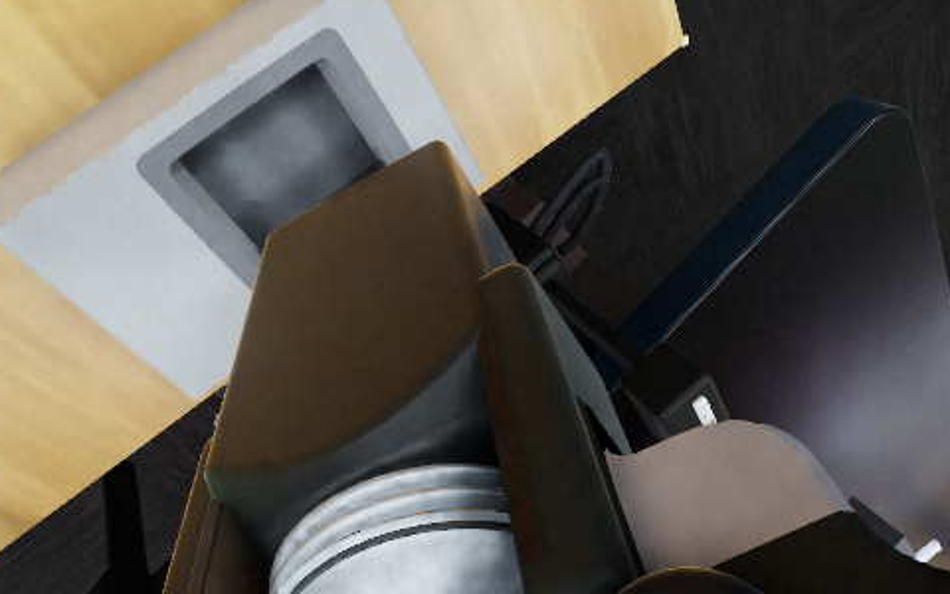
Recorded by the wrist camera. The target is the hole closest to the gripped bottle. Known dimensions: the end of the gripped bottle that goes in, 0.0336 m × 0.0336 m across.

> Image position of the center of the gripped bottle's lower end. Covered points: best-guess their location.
(404,262)
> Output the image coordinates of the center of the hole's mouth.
(303,182)
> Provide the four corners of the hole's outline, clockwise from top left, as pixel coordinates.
(162,167), (327,51), (419,195), (283,297)
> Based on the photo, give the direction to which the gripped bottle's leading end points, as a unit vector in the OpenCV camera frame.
[-0.14, -0.52, 0.84]
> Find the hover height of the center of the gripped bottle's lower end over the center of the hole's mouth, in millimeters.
42.8
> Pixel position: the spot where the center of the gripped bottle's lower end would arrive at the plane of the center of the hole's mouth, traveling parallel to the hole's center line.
(329,178)
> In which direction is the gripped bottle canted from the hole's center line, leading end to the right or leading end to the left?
right
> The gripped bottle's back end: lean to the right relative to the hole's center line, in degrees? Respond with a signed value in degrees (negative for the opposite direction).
-19
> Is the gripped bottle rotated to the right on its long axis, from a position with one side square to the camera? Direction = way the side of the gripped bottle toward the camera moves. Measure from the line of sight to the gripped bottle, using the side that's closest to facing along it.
no
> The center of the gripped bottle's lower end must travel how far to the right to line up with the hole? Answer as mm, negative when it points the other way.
-5.6
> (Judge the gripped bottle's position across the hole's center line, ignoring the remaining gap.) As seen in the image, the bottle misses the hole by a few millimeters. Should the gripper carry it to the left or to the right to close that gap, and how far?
To the left, 5.6 mm
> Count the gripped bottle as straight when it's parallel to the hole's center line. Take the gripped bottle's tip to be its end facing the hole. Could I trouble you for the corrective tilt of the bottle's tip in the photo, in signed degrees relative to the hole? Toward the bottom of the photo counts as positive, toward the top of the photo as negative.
+2°
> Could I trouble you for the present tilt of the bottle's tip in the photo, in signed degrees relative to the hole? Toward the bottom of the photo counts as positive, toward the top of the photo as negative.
-2°
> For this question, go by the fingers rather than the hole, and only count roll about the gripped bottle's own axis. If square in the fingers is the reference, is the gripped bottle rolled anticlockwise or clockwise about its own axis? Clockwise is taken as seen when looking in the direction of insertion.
clockwise
